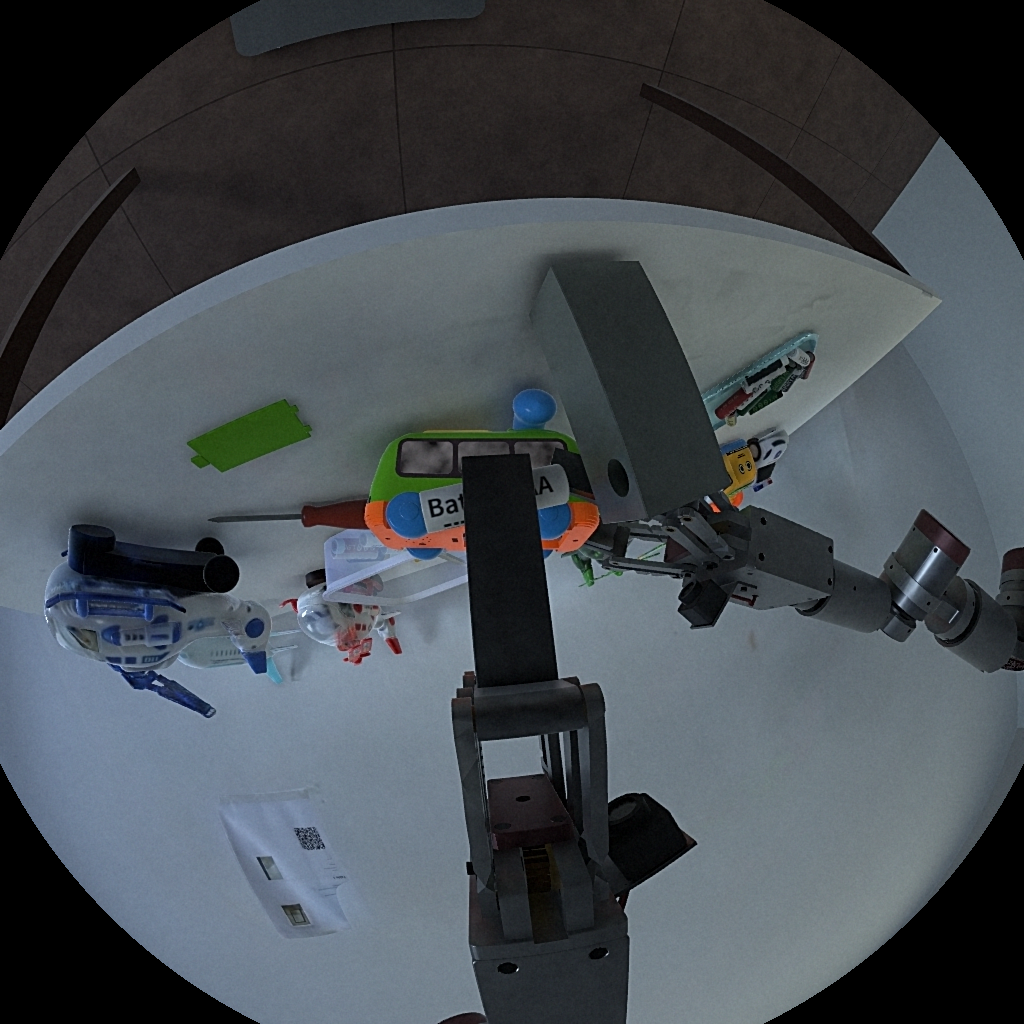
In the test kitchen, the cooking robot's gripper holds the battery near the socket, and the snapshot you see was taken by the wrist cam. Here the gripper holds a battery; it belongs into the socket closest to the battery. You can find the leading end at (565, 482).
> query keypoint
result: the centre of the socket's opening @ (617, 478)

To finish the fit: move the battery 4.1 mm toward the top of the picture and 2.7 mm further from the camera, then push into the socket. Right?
No. That move goes the wrong way. Swing the battery's tail end 5.4° toward the bottom of the picture, pivoting on its leading end. Move the battery 4.1 mm toward the bottom of the picture and 2.7 mm further from the camera. Then push it straight in.
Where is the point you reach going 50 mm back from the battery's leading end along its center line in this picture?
(423, 512)
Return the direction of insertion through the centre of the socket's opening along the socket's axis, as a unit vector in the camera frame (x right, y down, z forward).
[0.93, -0.30, 0.20]
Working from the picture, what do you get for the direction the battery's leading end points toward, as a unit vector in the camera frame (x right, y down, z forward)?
[0.96, -0.21, 0.17]
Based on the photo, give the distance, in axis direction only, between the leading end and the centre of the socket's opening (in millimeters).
21.7 mm
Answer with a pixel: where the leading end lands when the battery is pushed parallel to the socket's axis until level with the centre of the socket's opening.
(617, 466)
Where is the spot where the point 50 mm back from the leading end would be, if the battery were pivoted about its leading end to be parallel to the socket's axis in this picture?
(426, 526)
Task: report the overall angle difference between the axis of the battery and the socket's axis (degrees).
5.7°
